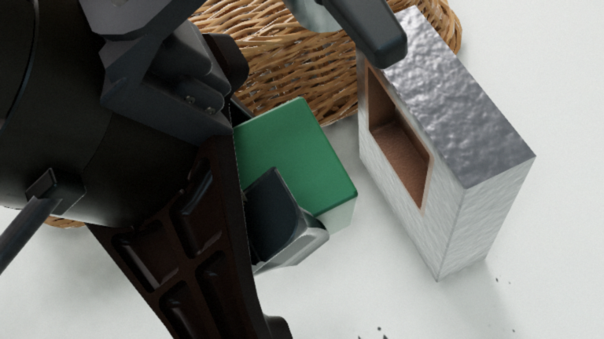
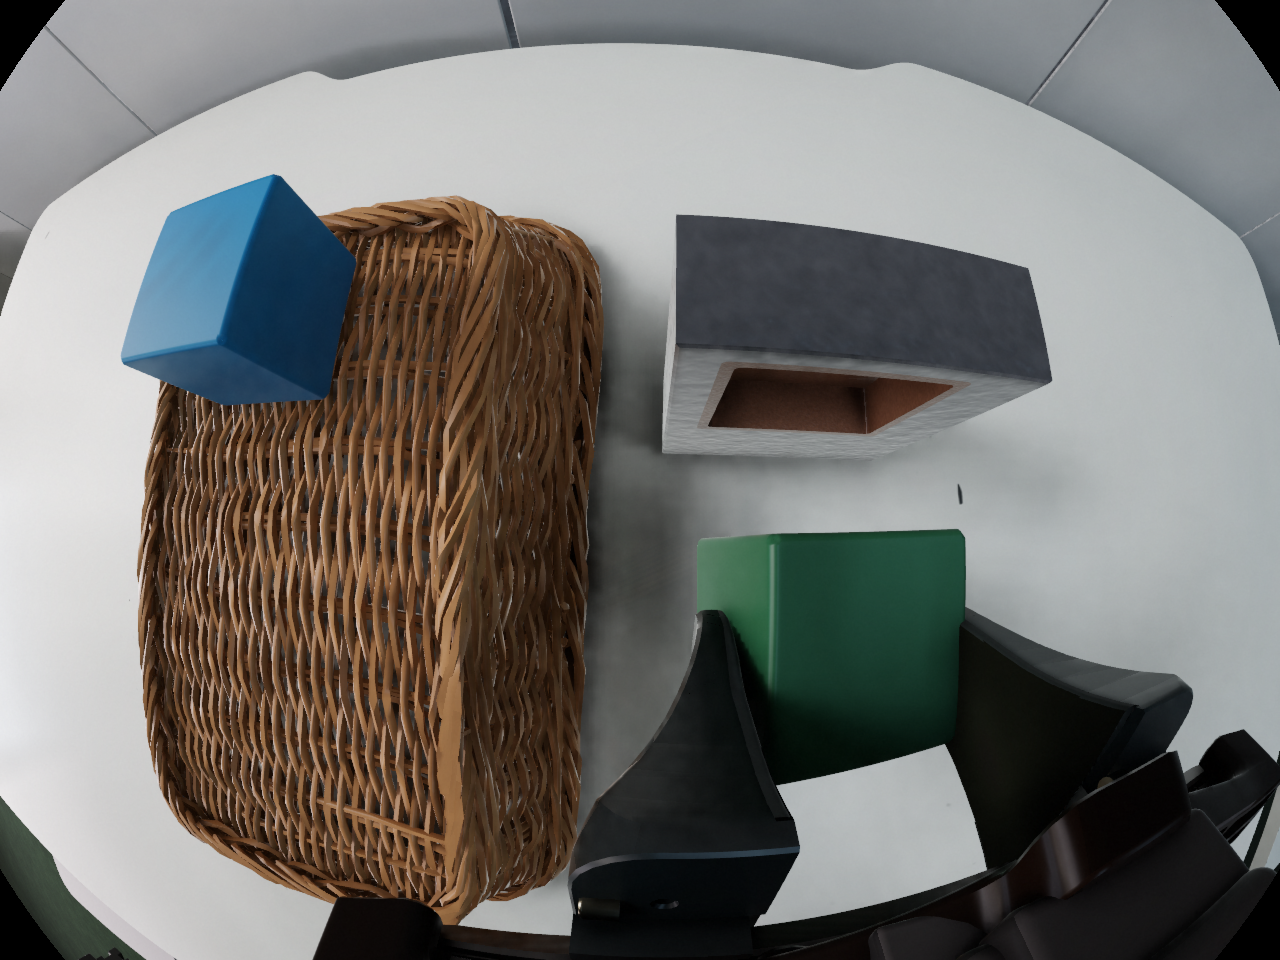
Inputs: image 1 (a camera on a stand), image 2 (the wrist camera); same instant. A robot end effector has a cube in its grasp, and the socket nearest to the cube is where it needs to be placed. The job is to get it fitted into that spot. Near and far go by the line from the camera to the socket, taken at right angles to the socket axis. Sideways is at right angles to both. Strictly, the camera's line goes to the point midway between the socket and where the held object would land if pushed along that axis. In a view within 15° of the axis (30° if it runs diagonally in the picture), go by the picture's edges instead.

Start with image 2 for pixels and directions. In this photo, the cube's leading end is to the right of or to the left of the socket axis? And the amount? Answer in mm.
0.5 mm right

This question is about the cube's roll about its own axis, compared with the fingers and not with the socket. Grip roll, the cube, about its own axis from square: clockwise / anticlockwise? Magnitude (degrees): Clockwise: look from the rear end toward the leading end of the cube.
9.3 deg clockwise

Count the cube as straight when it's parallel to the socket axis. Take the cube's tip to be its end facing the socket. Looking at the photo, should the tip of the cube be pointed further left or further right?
It should be pointed further right.

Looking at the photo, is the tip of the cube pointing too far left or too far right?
It's pointing too far left.

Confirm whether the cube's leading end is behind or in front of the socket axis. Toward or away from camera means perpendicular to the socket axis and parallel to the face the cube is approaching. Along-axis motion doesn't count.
in front

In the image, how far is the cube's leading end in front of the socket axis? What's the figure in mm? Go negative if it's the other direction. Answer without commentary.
5.2

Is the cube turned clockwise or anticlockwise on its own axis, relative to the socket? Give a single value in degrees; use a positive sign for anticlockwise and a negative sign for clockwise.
-10.5
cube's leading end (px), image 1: [329, 163]
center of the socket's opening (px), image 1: [395, 141]
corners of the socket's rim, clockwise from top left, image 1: [367, 65], [430, 155], [420, 211], [368, 130]
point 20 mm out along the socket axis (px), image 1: [356, 159]
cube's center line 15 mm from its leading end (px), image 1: [298, 178]
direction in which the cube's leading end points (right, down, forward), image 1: [0.89, -0.44, 0.13]
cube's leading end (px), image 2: [821, 535]
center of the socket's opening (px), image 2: [817, 407]
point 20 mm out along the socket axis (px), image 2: [819, 484]
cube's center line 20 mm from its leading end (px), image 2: [821, 618]
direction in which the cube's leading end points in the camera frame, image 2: [0.00, -0.99, 0.13]
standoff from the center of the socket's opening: 32.7 mm
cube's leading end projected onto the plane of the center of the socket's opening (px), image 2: [819, 402]
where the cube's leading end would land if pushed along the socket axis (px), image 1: [394, 133]
